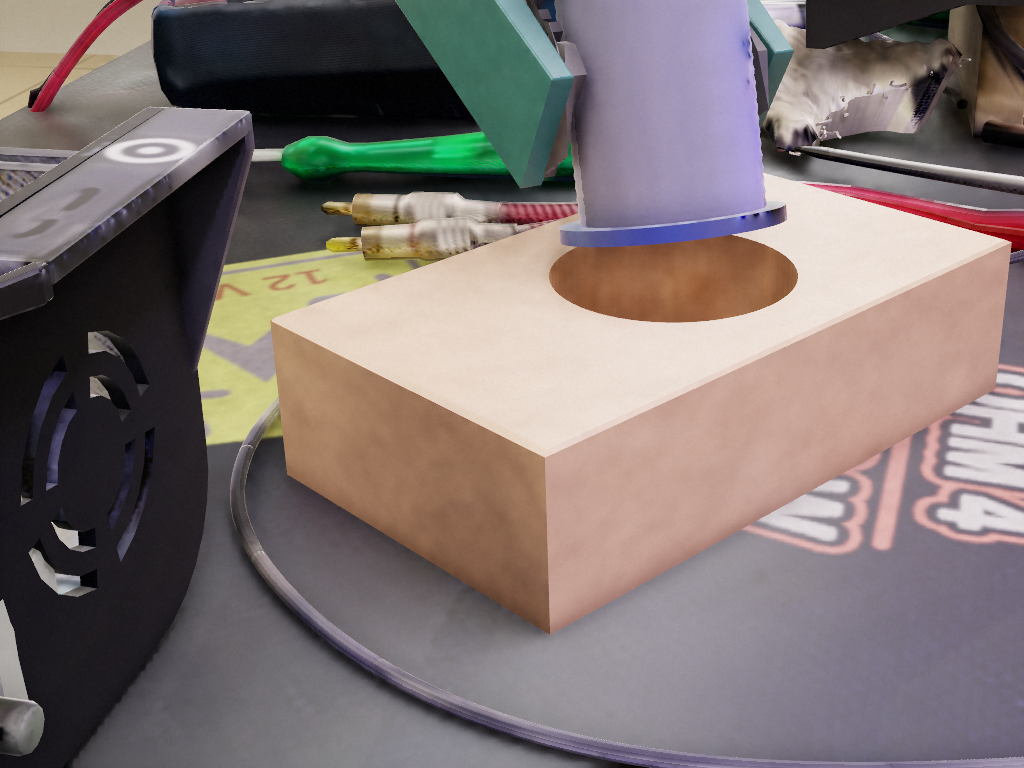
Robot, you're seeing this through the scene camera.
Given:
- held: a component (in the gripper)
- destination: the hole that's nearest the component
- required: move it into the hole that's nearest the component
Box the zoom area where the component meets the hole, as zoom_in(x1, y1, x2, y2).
zoom_in(454, 0, 1024, 570)
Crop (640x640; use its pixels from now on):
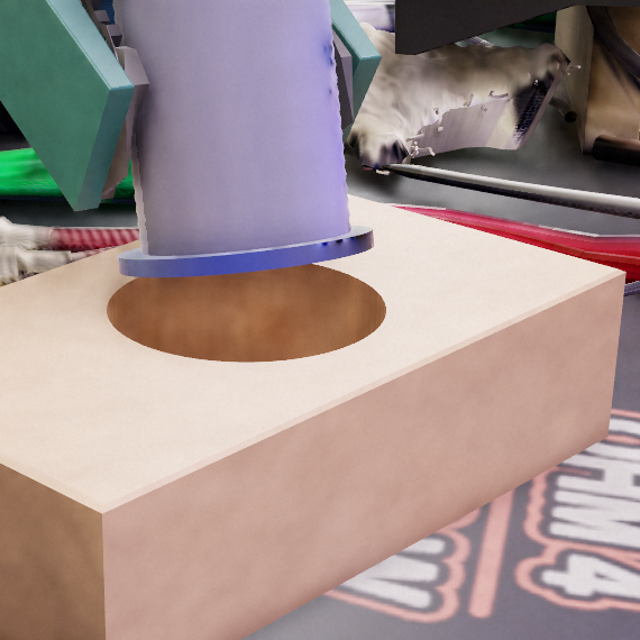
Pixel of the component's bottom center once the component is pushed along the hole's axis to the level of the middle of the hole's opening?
(244, 306)
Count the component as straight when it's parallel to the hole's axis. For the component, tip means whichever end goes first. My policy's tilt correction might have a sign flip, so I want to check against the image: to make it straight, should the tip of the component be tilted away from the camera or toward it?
The tip should be tilted away from the camera.
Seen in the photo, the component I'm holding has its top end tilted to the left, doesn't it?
Yes
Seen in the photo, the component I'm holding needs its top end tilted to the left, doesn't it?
No
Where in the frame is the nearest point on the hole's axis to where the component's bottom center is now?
(245, 257)
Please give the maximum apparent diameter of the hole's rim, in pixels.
279
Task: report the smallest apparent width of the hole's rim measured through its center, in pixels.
105
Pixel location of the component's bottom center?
(245, 257)
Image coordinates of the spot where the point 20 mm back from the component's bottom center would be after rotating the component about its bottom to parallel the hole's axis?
(246, 131)
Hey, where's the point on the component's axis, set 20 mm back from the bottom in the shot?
(233, 127)
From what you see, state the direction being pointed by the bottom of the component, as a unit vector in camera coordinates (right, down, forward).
[0.11, 0.98, 0.19]
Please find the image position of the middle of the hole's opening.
(245, 306)
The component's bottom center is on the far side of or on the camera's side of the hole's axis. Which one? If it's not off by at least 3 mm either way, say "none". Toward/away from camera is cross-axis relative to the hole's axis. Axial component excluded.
none
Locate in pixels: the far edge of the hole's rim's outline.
(245, 257)
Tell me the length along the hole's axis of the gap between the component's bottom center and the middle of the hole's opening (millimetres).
8.1
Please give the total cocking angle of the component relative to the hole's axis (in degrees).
16
